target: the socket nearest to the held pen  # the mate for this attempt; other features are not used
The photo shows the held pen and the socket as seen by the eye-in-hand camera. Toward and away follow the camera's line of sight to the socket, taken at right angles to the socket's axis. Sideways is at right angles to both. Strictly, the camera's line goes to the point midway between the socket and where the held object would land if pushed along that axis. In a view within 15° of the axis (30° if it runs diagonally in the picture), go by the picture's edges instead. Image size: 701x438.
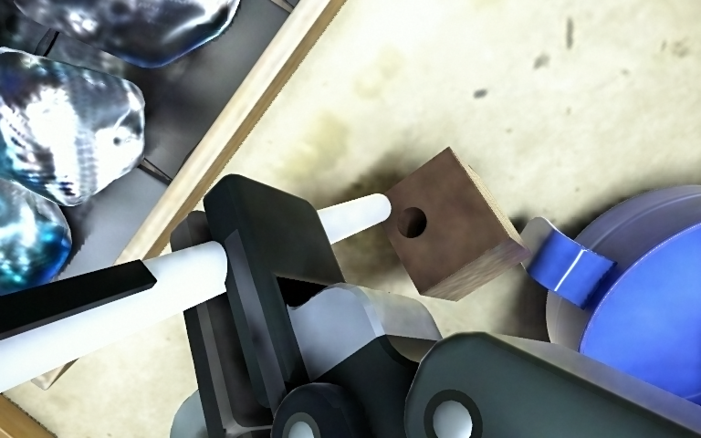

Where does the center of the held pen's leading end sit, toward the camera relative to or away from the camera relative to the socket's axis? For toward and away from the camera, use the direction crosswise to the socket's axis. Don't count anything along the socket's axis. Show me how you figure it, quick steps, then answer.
Leading end at (379, 207), socket at (411, 222)
Gap along the axis ≈ 3.8 mm
Pushed straight in, it lands at (384, 209)
Its miss has a component of 29.9 px away from the camera
Scale that way ≈ 3.11 px/mm
Offset = 29.9 / 3.11 = 9.6 mm
=> away
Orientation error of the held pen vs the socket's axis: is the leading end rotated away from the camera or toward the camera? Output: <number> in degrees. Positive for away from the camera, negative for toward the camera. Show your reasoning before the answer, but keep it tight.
Leading end at (379, 207)
50 mm back along its center line: (296, 238)
If it were straight, that would be at (275, 155)
The difference has a component of 45.7 px toward the camera
At about 3.92 px/mm, that's 45.7 / 3.92 = 11.7 mm
Its back end leans asin(11.7 / 50) = 14° that way, so its leading end points away from the camera
=> 14
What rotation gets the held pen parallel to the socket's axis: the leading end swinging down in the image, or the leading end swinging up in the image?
down
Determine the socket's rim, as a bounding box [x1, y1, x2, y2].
[397, 207, 426, 238]
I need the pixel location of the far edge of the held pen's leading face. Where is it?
(366, 202)
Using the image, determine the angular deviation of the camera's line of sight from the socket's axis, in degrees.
24 deg
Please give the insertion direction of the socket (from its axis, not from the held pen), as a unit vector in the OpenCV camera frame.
[0.47, 0.19, 0.86]
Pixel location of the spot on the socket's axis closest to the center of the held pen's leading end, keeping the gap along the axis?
(406, 220)
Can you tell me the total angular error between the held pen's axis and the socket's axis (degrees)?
20 deg
